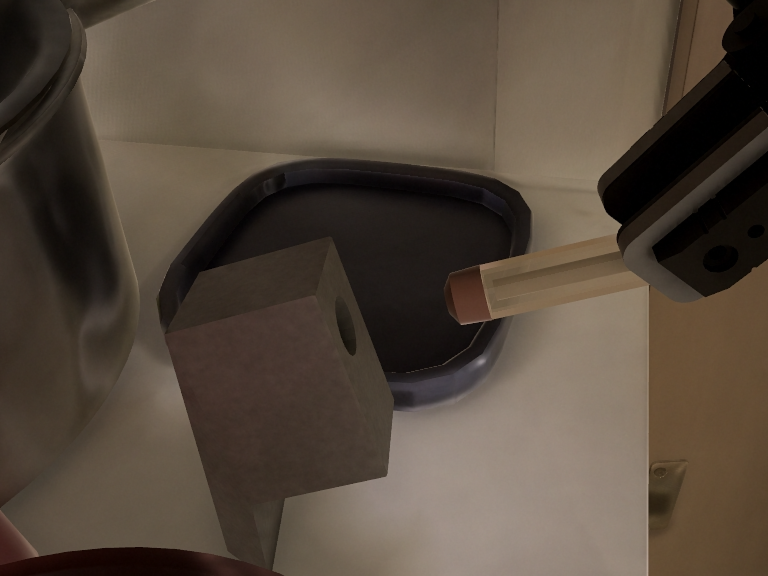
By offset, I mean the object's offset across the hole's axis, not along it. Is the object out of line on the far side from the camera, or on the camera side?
On the camera side, 3 mm.

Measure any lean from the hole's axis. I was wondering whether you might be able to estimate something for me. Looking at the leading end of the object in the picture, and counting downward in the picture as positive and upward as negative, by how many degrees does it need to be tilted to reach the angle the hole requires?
+2°

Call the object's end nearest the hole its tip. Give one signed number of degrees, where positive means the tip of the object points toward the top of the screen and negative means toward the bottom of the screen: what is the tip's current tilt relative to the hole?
2
